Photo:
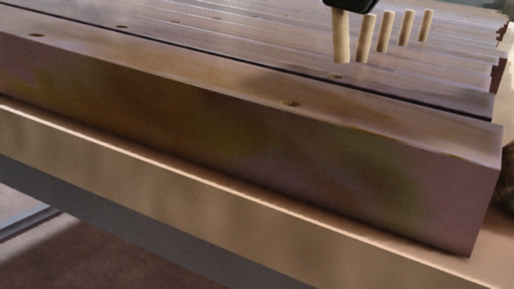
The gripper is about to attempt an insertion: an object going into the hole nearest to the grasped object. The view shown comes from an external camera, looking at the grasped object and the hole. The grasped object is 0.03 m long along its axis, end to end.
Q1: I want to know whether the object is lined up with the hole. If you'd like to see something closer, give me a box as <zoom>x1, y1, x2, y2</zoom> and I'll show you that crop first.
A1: <zoom>280, 20, 380, 120</zoom>
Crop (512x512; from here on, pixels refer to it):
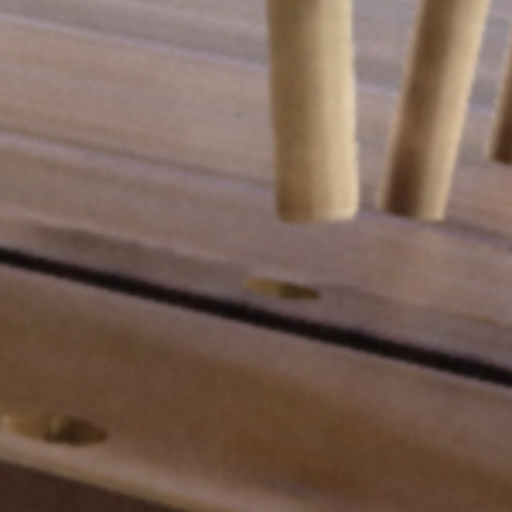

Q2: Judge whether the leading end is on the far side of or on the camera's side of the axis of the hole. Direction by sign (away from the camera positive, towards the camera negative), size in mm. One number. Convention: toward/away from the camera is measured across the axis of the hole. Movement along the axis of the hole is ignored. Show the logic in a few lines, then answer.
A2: Leading end at (317, 220), hole at (281, 289)
Gap along the axis ≈ 4.1 mm
Pushed straight in, it lands at (305, 279)
Its miss has a component of 13.4 px away from the camera
Scale that way ≈ 2.96 px/mm
Offset = 13.4 / 2.96 = 4.5 mm
=> 4.5

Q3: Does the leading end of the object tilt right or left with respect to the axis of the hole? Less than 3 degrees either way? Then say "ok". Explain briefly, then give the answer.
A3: Leading end at (317, 220)
10 mm back along its center line: (311, 70)
If it were straight, that would be at (346, 72)
The difference has a component of 35.1 px left
At about 15.01 px/mm, that's 35.1 / 15.01 = 2.3 mm
Its top leans asin(2.3 / 10) = 13° that way, so its leading end points right
=> right

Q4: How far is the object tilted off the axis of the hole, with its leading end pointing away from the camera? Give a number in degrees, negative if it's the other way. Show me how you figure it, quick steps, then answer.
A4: If it were straight, the object would be seen about 80° from end-on
It's seen about 89° from end-on
Its top leans 89 - 80 = 9° away from the camera, so its leading end points towards the camera
=> -9

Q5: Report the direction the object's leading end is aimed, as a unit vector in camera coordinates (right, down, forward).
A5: [0.07, 0.98, 0.18]

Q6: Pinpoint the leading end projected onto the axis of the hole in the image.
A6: (292, 228)

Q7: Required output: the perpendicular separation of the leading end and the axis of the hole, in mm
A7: 4.8
